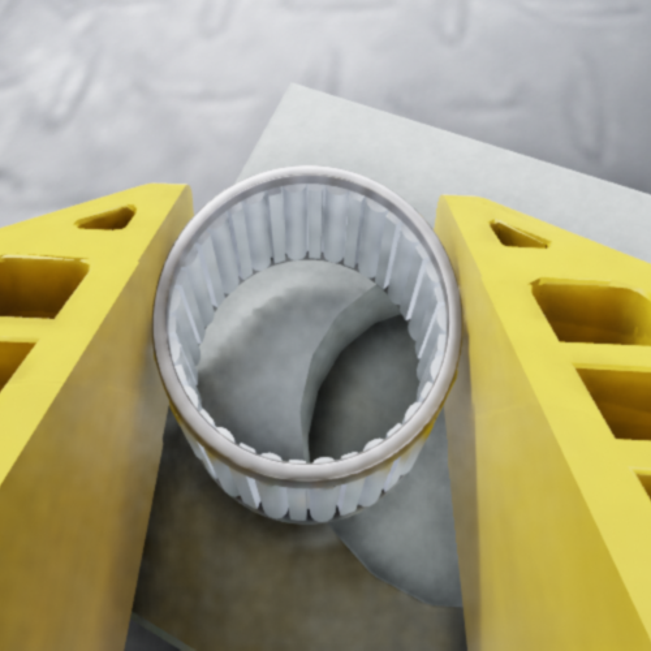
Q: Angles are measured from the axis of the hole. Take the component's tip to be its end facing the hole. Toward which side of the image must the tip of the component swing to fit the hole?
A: Right
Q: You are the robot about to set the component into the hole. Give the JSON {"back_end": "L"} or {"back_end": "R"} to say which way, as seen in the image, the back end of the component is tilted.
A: {"back_end": "R"}
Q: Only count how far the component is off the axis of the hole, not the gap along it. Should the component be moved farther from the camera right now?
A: No
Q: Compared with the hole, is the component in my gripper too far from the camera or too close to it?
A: It's too far from the camera.
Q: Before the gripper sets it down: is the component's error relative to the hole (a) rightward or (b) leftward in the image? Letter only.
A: b
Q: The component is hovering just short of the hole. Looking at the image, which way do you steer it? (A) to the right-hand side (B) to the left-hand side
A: A
